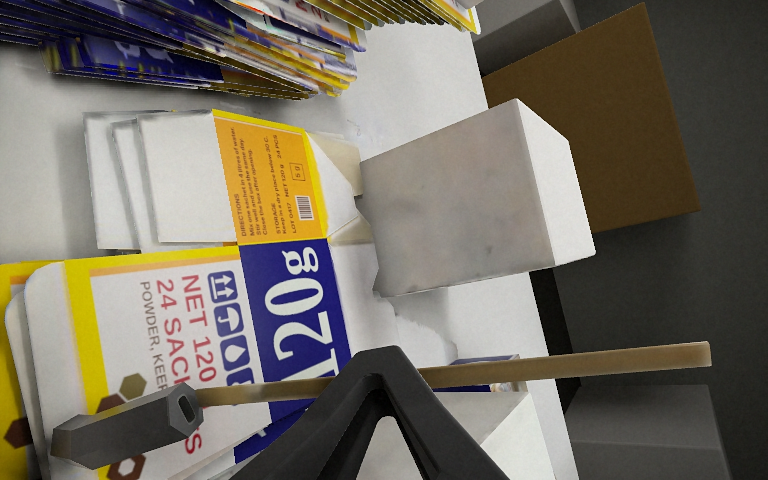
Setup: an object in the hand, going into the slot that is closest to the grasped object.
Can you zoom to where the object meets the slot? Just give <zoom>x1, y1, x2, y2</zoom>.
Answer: <zoom>160, 340, 280, 460</zoom>
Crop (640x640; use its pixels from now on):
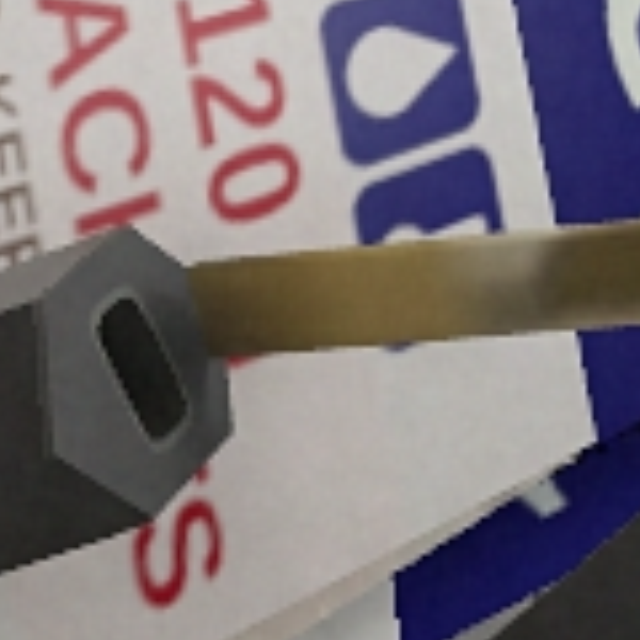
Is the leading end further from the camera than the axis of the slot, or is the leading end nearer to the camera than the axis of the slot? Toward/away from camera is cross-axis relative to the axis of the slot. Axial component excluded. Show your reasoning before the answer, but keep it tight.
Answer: Leading end at (206, 310), slot at (142, 368)
Gap along the axis ≈ 2.3 mm
Pushed straight in, it lands at (176, 320)
Its miss has a component of 44.4 px further from the camera
Scale that way ≈ 11.66 px/mm
Offset = 44.4 / 11.66 = 3.8 mm
Answer: further
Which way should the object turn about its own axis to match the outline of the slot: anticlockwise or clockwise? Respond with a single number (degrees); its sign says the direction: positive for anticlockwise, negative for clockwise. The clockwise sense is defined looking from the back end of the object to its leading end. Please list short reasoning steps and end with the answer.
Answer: Across its leading end, its midline runs from (193, 264) to (219, 355)
Matched to the slot, that would run from (193, 264) to (220, 355)
So it's rolled about 1° clockwise
Answer: +1
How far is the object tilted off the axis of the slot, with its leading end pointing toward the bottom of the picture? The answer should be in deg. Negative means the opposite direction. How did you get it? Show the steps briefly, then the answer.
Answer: Leading end at (206, 310)
20 mm back along its center line: (486, 285)
If it were straight, that would be at (478, 213)
The difference has a component of 70.4 px toward the bottom of the picture
At about 16.79 px/mm, that's 70.4 / 16.79 = 4.2 mm
Its back end leans asin(4.2 / 20) = 12° that way, so its leading end points toward the top of the picture
Answer: -12
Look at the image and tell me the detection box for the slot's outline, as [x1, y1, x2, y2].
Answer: [96, 296, 186, 441]
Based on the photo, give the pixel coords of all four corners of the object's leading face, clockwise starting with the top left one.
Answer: (184, 271), (202, 256), (228, 347), (210, 363)
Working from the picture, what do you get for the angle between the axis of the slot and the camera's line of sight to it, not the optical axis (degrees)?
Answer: 50
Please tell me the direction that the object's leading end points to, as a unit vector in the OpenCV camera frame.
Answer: [-0.96, 0.16, 0.24]
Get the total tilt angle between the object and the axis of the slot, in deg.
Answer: 12
